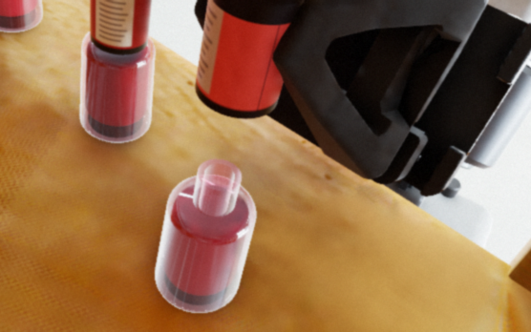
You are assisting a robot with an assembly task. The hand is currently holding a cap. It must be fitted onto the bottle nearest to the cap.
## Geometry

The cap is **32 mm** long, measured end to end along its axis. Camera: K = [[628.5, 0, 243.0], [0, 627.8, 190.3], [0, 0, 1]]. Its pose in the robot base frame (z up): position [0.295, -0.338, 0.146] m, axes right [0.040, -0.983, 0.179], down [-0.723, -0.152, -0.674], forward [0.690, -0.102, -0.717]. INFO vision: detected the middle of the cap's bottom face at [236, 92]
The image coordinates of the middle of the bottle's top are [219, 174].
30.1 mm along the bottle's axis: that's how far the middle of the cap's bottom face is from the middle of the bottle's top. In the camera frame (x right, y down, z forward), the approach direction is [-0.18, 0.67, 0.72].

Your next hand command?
It's lined up and straight, so guide it straight on.
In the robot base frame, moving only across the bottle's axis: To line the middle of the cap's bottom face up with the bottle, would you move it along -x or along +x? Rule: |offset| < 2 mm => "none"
none
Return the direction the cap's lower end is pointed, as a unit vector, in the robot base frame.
[-0.03, 0.01, -1.00]
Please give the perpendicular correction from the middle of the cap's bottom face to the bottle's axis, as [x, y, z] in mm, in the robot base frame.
[-0.5, -0.3, 0.0]
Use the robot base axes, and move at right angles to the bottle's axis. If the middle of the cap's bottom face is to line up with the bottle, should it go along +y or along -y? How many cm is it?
-y, 0.03 cm
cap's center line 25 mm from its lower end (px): [256, 4]
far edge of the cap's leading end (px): [241, 69]
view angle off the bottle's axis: 45 degrees
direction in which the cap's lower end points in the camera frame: [-0.19, 0.70, 0.69]
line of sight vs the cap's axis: 55 degrees
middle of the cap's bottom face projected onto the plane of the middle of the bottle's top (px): [219, 173]
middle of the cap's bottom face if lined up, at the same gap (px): [237, 93]
